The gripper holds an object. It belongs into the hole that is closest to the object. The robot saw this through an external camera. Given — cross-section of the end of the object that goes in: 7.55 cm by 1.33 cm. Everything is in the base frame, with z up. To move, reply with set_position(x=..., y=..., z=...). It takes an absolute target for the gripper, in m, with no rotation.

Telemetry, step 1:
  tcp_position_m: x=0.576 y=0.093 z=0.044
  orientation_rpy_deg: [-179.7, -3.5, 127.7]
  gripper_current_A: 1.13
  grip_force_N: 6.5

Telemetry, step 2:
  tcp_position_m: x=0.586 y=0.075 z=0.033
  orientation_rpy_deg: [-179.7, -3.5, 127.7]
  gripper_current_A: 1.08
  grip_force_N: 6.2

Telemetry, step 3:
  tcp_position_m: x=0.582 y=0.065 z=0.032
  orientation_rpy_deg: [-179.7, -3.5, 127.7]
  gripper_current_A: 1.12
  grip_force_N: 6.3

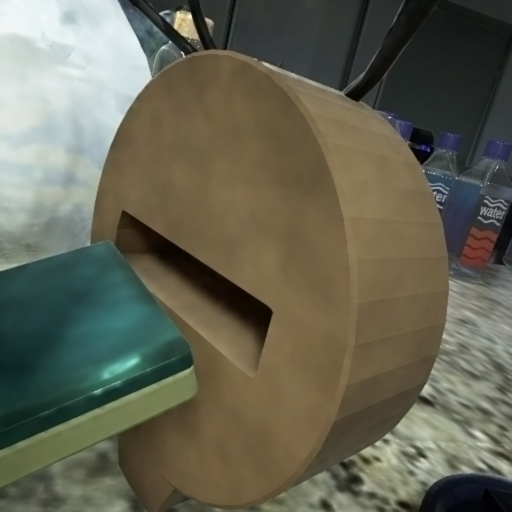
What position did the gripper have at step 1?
x=0.576 y=0.093 z=0.044

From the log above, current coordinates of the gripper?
x=0.582 y=0.065 z=0.032
